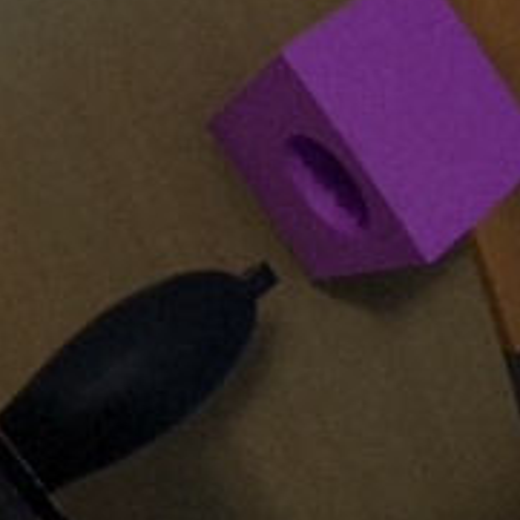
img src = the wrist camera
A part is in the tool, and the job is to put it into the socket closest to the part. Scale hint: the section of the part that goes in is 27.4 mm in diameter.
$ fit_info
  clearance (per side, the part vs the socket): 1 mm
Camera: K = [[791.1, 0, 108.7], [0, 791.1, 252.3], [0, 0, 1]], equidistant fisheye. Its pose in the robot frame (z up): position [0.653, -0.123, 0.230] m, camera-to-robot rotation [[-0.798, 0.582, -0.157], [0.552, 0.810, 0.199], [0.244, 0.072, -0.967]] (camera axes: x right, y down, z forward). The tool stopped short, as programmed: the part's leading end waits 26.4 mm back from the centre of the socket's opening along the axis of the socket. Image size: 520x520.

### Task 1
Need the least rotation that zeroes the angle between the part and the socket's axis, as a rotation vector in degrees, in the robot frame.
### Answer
[0, 2, 1]

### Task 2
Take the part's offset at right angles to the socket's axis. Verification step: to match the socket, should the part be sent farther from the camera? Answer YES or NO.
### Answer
YES

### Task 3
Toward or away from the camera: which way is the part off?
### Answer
Toward the camera
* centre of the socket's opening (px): (325, 186)
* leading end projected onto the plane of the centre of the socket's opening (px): (358, 199)

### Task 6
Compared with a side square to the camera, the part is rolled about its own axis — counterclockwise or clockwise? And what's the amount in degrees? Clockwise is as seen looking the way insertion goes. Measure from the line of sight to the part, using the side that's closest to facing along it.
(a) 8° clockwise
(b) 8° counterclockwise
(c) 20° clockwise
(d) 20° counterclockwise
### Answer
a

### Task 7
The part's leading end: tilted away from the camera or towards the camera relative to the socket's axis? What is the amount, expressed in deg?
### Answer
3° away

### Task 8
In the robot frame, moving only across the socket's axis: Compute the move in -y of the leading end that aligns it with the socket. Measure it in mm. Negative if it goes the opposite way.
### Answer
3.4
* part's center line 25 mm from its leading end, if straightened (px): (179, 340)
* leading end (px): (270, 269)

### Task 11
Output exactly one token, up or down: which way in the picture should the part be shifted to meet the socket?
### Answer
up

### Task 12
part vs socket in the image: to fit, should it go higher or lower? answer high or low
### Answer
high
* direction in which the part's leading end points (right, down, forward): [0.80, -0.57, 0.20]
